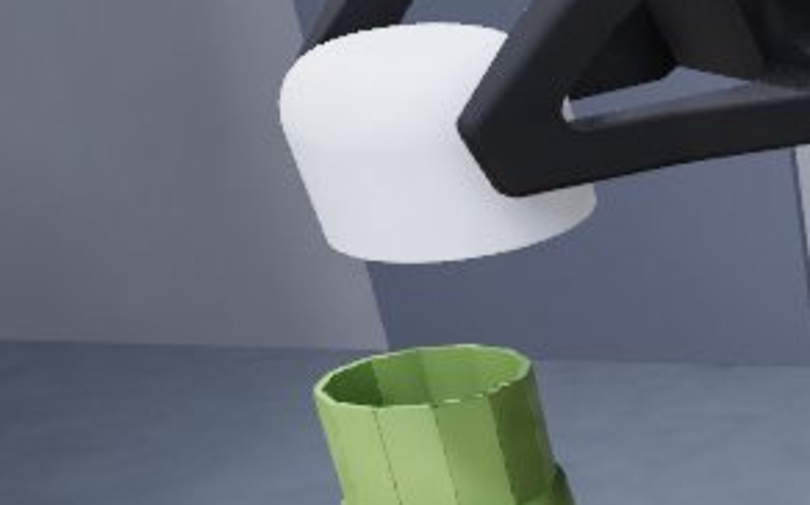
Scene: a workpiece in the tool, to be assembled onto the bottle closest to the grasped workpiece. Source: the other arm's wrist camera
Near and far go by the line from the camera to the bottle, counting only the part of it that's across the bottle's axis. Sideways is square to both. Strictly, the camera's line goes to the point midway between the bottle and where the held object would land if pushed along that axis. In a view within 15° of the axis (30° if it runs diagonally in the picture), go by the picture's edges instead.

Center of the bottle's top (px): (425, 375)
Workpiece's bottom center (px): (465, 216)
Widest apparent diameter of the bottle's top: 218 px
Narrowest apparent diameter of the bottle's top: 59 px
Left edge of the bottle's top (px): (312, 390)
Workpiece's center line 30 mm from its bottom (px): (407, 44)
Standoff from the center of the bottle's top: 0.0348 m
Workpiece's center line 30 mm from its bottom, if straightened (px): (423, 40)
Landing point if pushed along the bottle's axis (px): (509, 397)
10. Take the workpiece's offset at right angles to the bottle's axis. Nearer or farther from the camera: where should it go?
farther
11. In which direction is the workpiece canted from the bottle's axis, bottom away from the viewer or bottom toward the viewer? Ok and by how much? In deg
Away, 5°
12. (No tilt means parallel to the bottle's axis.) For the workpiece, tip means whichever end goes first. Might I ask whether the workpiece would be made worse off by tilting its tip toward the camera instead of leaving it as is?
No
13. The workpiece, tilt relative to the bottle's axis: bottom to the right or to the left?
Right
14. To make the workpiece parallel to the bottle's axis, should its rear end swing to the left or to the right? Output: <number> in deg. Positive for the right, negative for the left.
5
